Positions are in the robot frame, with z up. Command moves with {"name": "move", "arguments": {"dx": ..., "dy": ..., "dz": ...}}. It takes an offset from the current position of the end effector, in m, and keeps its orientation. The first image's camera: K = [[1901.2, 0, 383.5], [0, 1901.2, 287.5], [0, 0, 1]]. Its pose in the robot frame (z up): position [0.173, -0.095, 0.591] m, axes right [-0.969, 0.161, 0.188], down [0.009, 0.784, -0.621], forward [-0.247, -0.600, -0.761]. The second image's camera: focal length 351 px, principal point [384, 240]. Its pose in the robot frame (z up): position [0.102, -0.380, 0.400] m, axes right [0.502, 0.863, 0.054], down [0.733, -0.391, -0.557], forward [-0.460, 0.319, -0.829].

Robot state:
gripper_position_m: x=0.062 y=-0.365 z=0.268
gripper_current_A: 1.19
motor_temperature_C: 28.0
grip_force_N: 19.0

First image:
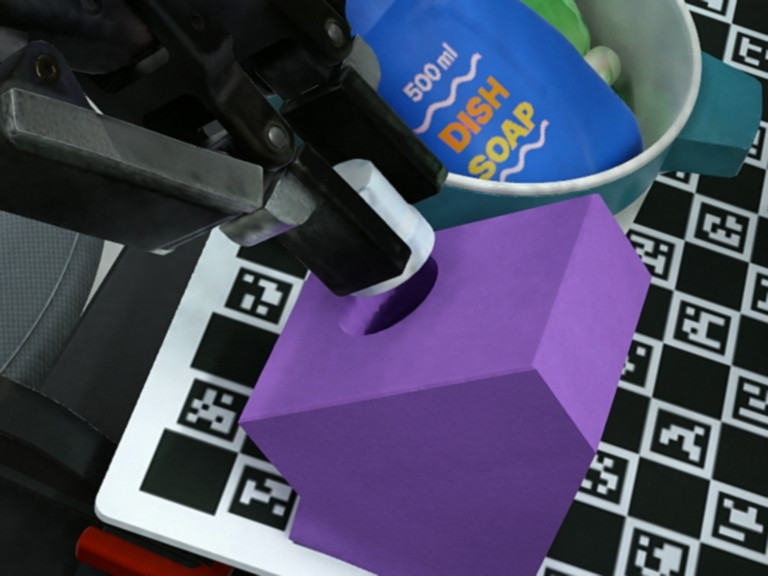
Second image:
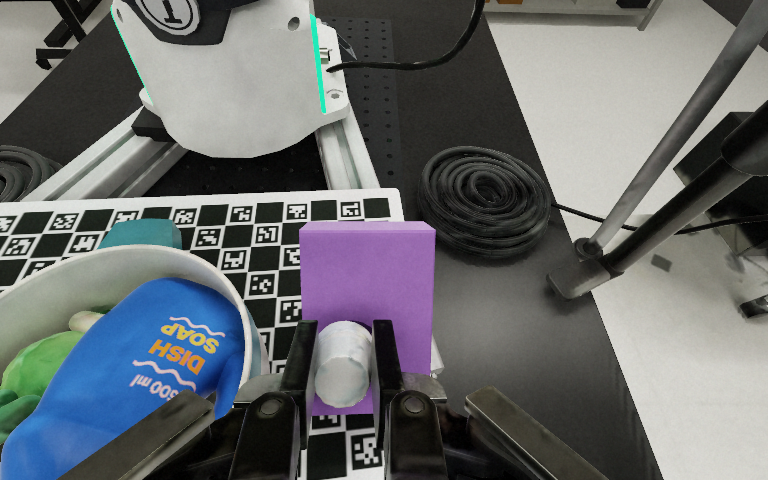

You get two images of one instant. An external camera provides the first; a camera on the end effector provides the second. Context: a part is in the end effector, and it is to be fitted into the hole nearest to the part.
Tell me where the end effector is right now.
x=0.062 y=-0.365 z=0.268
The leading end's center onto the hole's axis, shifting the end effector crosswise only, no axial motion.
{"name": "move", "arguments": {"dx": 0.004, "dy": 0.000, "dz": -0.003}}
